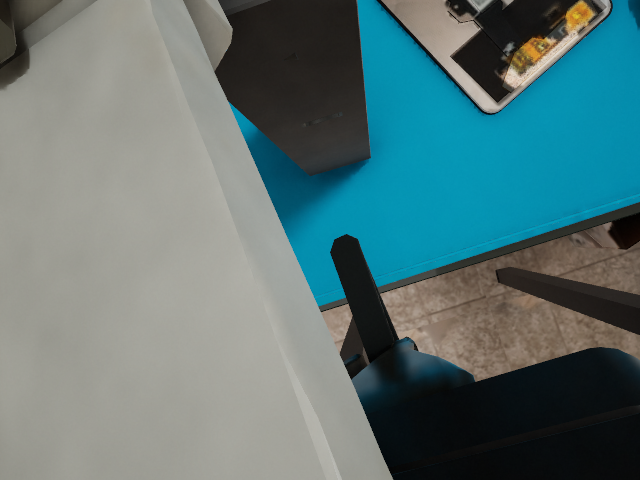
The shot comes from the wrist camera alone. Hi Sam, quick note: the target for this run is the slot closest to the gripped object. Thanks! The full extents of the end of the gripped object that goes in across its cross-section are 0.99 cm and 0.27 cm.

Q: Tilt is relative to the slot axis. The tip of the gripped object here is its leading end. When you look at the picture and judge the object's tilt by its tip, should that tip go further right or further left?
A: The tip should go further right.
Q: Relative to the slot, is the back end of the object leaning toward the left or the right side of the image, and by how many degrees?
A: Toward the right side, 6 degrees
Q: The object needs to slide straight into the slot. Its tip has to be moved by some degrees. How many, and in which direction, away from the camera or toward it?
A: 6 degrees, toward the camera.
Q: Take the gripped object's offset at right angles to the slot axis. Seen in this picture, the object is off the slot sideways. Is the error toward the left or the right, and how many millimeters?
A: Toward the left, 3.4 mm
